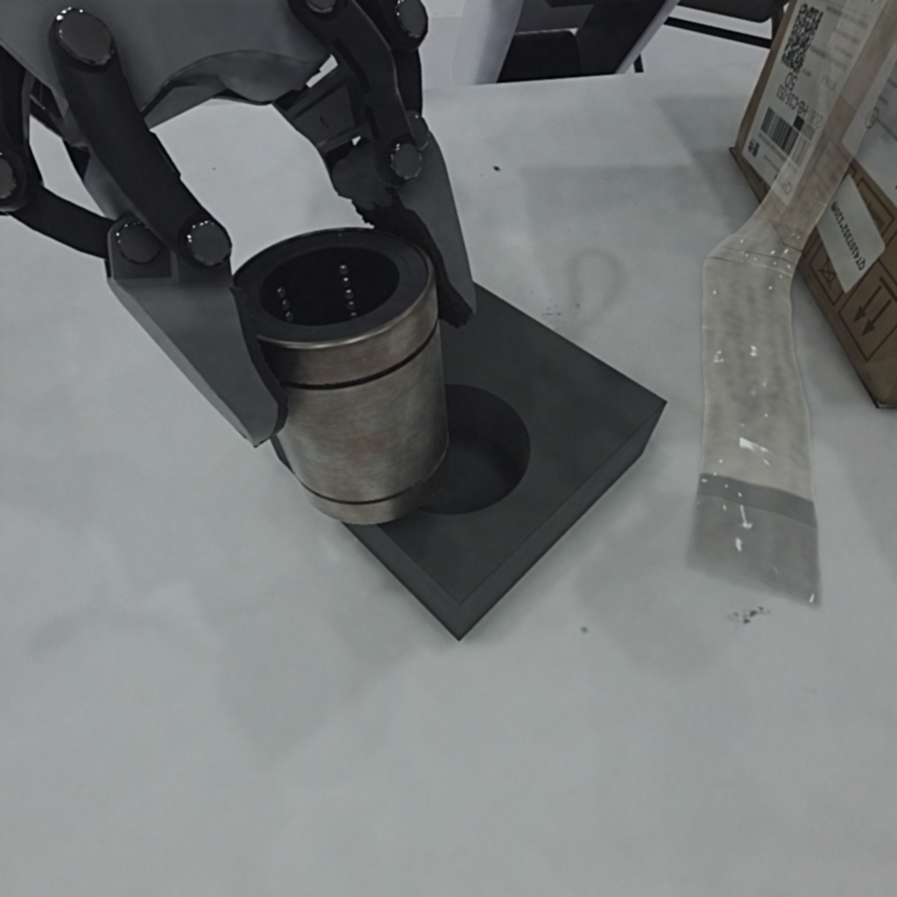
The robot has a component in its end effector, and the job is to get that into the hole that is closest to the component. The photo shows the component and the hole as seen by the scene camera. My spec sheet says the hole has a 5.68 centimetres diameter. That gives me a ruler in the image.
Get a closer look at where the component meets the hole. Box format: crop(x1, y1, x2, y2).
crop(130, 210, 600, 680)
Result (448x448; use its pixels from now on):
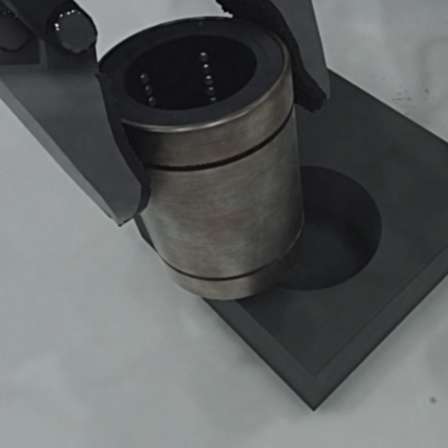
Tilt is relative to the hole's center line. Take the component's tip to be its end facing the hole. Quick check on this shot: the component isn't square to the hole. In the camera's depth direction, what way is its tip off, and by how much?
Toward the camera, 5°
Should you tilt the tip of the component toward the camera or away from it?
away
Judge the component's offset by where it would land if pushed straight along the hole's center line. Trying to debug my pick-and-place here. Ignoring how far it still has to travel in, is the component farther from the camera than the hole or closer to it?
Closer
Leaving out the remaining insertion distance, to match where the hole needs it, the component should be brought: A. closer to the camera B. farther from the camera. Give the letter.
B
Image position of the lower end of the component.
(233, 238)
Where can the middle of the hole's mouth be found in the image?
(305, 222)
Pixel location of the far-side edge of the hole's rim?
(296, 166)
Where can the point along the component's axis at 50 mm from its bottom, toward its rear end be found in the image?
(205, 127)
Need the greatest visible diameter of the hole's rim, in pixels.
153 px
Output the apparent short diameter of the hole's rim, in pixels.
124 px
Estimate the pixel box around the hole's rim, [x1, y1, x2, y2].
[229, 165, 381, 290]
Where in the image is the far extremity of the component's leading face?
(231, 188)
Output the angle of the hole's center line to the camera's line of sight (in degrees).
36 degrees
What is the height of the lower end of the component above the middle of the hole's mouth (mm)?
4 mm
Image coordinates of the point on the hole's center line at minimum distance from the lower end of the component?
(305, 217)
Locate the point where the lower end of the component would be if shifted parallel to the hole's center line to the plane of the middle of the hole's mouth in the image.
(234, 244)
